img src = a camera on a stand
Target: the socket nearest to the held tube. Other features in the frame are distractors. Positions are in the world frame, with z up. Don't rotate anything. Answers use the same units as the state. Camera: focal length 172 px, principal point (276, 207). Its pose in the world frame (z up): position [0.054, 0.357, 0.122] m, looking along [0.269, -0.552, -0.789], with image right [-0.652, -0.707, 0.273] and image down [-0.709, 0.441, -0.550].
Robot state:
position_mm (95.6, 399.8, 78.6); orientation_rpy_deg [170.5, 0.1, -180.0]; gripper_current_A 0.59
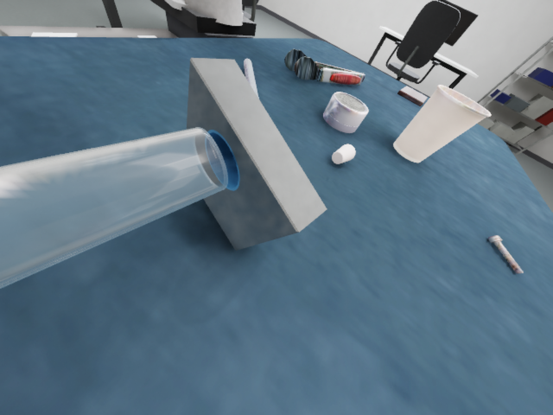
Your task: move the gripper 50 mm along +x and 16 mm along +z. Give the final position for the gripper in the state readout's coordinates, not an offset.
(145.6, 399.8, 94.6)
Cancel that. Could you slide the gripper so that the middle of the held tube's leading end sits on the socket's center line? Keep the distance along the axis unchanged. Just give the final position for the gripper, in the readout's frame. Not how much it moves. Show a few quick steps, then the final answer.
Now at (95.6, 399.8, 78.6)
Move by (8.6, 0.0, -12.1)
x: 95.6 + 8.6 = 104.2
y: 399.8 + 0.0 = 399.8
z: 78.6 - 12.1 = 66.5
Answer: (104.2, 399.8, 66.5)
